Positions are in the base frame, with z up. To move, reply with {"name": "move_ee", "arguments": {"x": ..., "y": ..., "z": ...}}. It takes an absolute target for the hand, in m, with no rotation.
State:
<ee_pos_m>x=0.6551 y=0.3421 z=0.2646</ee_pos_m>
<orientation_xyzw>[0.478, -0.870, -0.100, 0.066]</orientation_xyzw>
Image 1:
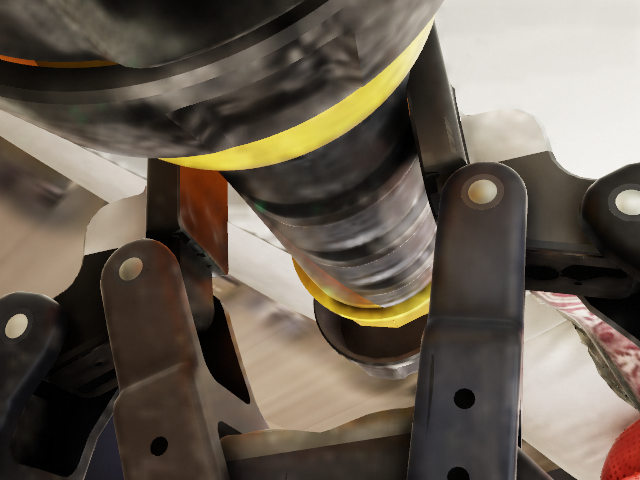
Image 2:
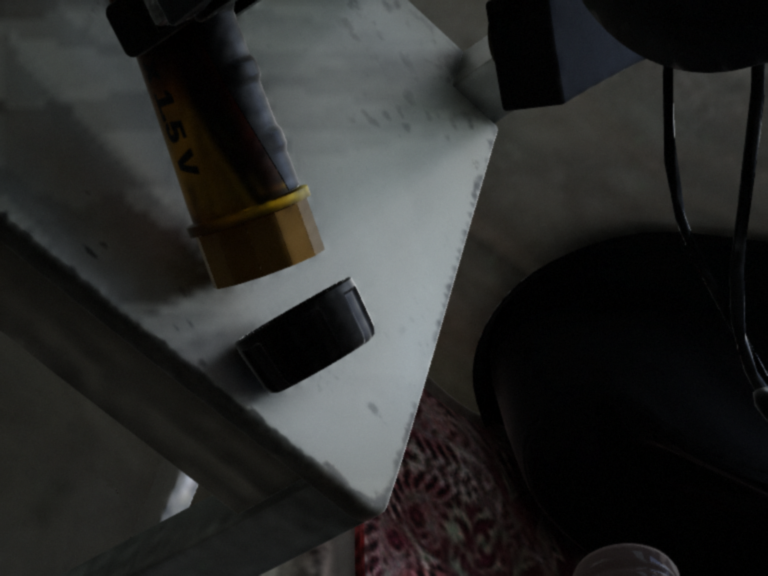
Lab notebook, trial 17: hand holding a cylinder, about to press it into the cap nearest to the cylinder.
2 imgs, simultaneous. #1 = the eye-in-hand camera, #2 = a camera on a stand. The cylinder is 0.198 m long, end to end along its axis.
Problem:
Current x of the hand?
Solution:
0.6551

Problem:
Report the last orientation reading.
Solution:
[0.478, -0.870, -0.100, 0.066]
